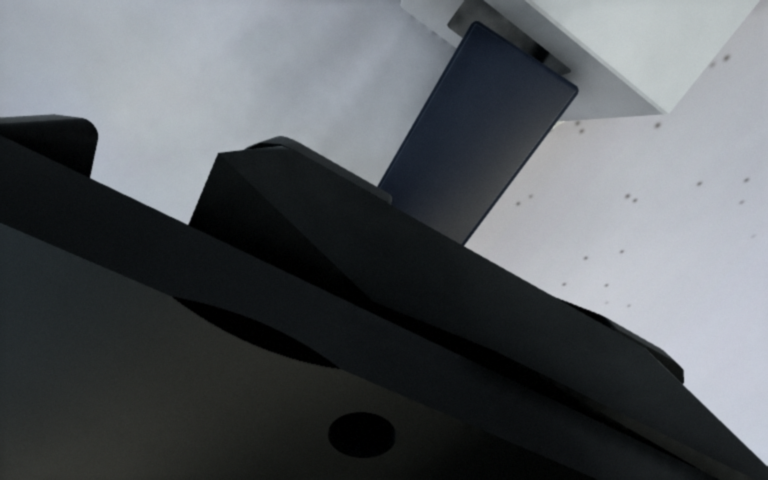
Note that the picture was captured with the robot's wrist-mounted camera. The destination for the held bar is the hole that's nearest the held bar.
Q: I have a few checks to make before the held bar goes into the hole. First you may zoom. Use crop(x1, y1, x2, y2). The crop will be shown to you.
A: crop(380, 0, 730, 350)
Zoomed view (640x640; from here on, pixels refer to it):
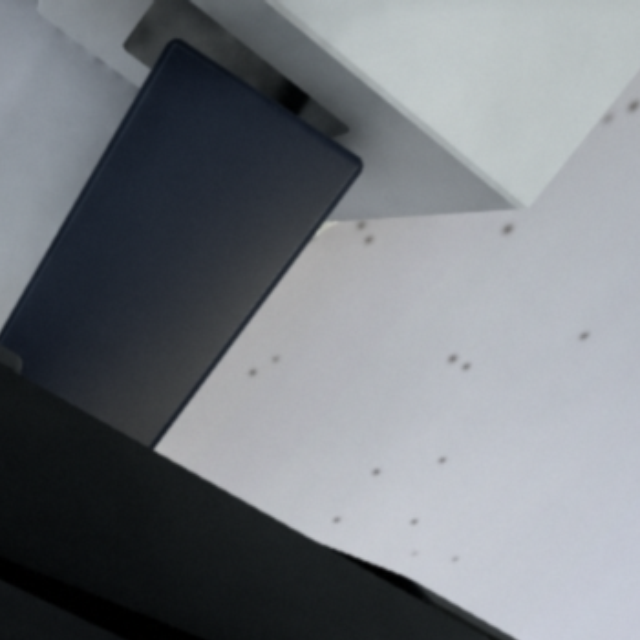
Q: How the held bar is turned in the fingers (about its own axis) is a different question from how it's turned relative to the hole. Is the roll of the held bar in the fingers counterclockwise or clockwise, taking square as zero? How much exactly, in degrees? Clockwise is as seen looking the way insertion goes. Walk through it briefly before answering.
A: Across its leading end, its midline runs from [162, 55] to [335, 169]
Square in the fingers, that would run from [164, 51] to [329, 170]
So it's rolled about 8° counterclockwise
=> 8° counterclockwise
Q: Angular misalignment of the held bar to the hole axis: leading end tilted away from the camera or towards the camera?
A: Towards
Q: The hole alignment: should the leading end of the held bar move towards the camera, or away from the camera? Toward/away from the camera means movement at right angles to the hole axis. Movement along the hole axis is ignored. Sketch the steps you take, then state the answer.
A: Leading end at [250, 113], hole at [225, 84]
Gap along the axis ≈ 2.4 mm
Pushed straight in, it lands at [259, 99]
Its miss has a component of 5.4 px towards the camera
Scale that way ≈ 2.73 px/mm
Offset = 5.4 / 2.73 = 2.0 mm
=> Away
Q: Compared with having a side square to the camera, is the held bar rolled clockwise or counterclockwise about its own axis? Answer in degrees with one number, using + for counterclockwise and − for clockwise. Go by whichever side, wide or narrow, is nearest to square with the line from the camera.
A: -7
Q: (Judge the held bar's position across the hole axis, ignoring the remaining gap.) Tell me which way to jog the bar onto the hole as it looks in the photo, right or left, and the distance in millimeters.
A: Left, 5.9 millimeters
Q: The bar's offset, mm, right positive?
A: 5.9 mm
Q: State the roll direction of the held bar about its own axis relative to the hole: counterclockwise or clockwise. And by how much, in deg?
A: 8° counterclockwise
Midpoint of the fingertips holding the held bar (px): [19, 447]
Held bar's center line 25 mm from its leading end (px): [159, 251]
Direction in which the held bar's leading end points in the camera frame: [0.50, -0.79, -0.36]
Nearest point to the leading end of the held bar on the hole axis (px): [217, 98]
